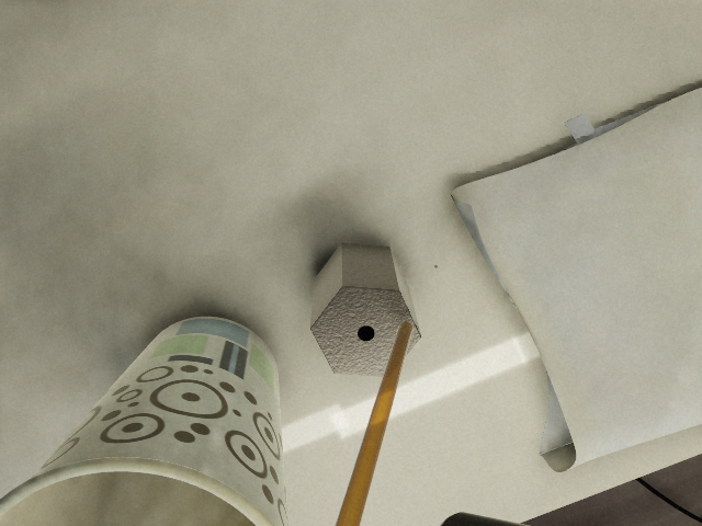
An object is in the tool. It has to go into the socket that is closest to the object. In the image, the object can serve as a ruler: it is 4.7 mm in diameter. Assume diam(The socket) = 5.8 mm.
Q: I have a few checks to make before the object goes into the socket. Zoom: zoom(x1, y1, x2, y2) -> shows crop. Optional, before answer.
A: zoom(350, 270, 500, 420)
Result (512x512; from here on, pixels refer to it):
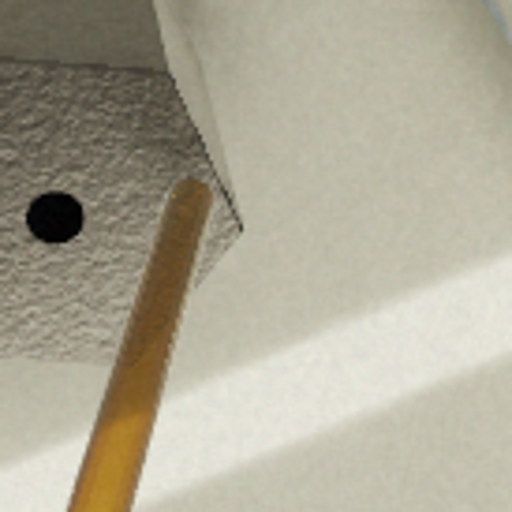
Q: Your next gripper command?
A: Tilt the object's back end 12.2° right and 2.3° away from the camera, pivoting on its leading end. Shift the object 13.5 mm left and 2.0 mm away from the camera. Then guide it straight in.
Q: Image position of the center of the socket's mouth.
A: (55, 217)
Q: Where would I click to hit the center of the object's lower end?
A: (191, 197)
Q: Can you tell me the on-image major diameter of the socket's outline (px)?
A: 59 px
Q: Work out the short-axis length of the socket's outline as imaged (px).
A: 53 px
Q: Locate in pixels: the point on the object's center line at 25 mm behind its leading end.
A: (156, 317)
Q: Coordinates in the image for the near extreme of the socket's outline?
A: (50, 191)
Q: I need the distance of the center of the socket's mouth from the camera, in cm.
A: 23.3 cm
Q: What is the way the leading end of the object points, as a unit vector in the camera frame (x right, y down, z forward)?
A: [0.20, -0.33, 0.92]
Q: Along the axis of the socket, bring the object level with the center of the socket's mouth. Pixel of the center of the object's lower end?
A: (188, 180)
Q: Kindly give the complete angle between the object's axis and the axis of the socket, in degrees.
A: 12.4°
